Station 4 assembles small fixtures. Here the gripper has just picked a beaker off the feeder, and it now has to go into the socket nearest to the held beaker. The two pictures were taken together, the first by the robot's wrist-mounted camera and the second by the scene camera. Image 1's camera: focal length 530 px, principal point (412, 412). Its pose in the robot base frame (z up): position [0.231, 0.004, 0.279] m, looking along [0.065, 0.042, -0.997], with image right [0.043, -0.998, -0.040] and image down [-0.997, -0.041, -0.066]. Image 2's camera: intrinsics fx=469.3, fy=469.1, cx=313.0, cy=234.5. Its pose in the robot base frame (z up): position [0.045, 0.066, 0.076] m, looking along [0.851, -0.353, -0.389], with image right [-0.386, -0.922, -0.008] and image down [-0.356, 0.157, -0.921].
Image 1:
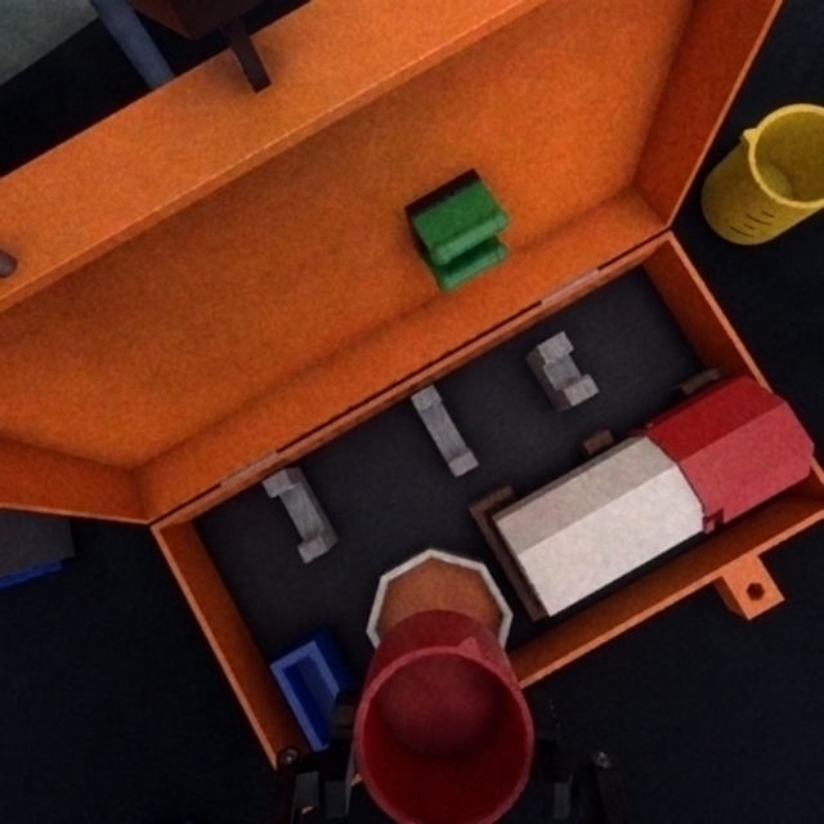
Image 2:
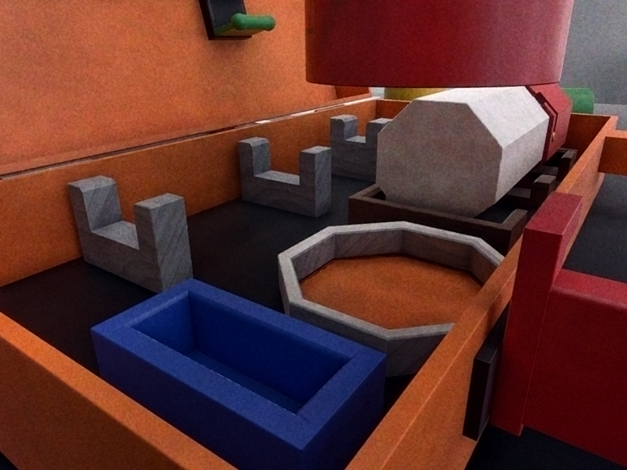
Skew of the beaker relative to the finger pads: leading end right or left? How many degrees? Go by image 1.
0 degrees
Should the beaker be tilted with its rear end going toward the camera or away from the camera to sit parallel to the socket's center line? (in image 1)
away
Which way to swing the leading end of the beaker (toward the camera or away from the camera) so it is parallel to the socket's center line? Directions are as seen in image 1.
toward
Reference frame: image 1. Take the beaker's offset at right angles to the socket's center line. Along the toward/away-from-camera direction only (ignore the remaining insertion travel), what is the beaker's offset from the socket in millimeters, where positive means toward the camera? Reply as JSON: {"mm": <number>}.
{"mm": -6}
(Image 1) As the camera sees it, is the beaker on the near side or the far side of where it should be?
the far side
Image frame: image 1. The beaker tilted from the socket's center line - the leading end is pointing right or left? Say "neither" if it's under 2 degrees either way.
neither
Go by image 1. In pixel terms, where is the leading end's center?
(440, 683)
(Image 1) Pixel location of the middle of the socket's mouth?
(439, 623)
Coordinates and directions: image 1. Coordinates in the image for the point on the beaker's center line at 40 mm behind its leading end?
(443, 736)
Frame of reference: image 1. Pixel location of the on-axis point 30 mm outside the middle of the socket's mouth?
(440, 646)
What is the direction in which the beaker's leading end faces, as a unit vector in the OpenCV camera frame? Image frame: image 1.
[0.03, 0.10, 1.00]
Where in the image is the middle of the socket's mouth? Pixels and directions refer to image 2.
(398, 265)
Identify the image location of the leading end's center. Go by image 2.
(425, 80)
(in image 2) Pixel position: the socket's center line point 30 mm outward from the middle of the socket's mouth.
(405, 162)
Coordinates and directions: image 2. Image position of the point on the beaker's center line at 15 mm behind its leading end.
(430, 9)
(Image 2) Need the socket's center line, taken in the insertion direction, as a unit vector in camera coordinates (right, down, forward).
[0.01, 0.92, 0.39]
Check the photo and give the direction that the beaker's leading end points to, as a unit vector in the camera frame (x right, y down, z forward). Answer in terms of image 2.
[0.01, 0.93, 0.36]
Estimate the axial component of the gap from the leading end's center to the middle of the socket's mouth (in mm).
51 mm
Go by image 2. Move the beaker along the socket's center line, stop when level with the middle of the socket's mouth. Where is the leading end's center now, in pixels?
(410, 274)
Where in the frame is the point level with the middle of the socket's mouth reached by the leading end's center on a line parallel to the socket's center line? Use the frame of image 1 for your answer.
(438, 636)
